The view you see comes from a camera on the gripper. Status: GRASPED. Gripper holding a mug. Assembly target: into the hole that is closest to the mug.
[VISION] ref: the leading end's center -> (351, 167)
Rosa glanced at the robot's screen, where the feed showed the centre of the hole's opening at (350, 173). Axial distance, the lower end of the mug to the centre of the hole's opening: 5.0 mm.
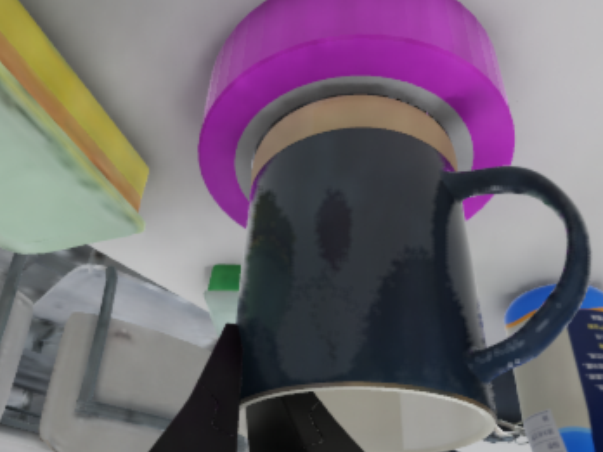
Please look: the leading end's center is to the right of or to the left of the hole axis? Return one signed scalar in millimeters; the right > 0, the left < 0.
0
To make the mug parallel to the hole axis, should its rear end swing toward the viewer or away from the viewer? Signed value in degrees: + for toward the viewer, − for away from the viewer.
1
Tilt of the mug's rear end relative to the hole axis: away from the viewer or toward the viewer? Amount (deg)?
Away, 1 deg
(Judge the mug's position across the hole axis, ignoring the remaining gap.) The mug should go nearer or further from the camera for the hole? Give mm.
Further, 9 mm.
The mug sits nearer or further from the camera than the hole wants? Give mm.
Nearer, 9 mm.
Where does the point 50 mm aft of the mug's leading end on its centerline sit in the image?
(354, 276)
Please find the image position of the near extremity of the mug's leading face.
(350, 92)
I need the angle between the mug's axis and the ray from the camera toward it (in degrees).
48 deg
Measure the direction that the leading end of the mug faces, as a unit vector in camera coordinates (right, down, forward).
[0.05, -0.86, 0.51]
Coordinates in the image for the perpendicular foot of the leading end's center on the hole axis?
(350, 183)
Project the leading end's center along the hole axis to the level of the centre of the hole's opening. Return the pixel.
(351, 158)
